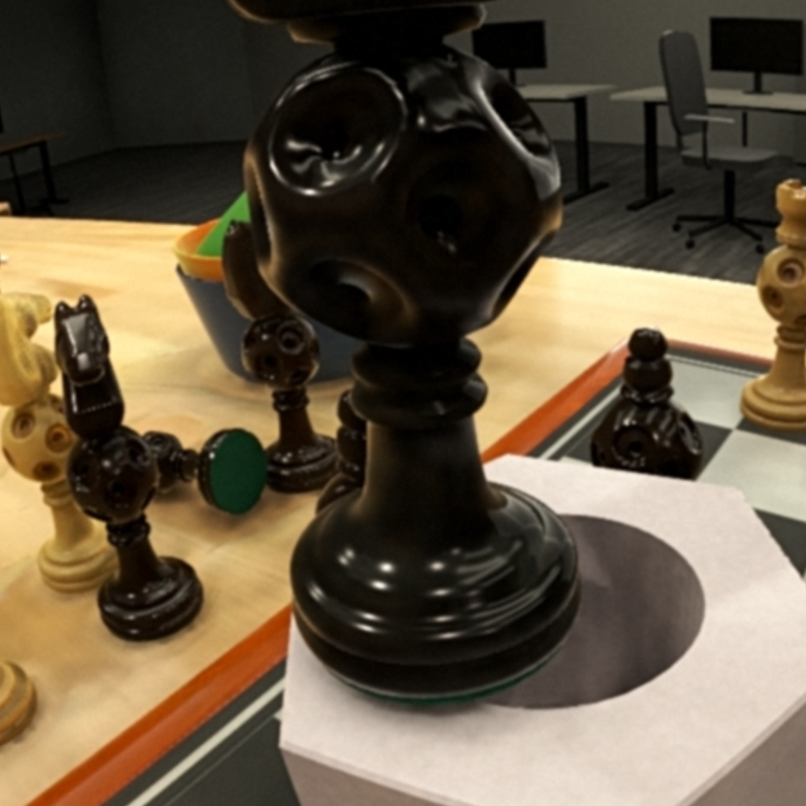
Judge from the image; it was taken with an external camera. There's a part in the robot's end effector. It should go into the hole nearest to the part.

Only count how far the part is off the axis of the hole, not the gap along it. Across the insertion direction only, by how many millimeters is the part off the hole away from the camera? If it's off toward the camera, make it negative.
-2.4 mm

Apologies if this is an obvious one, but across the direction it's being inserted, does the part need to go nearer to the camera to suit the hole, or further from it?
further

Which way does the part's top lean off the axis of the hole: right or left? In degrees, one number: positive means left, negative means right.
-1

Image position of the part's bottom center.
[439, 603]

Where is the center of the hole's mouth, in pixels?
[550, 598]

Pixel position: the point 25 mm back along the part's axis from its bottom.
[420, 404]

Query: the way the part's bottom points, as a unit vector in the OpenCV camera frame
[0.05, 0.89, 0.45]

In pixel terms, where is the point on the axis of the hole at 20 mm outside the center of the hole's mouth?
[546, 448]

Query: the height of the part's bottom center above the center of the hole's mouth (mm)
2.5 mm

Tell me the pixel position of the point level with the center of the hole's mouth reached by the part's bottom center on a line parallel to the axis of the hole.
[441, 619]

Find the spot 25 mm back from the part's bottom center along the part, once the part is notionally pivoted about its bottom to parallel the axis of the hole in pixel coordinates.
[415, 403]
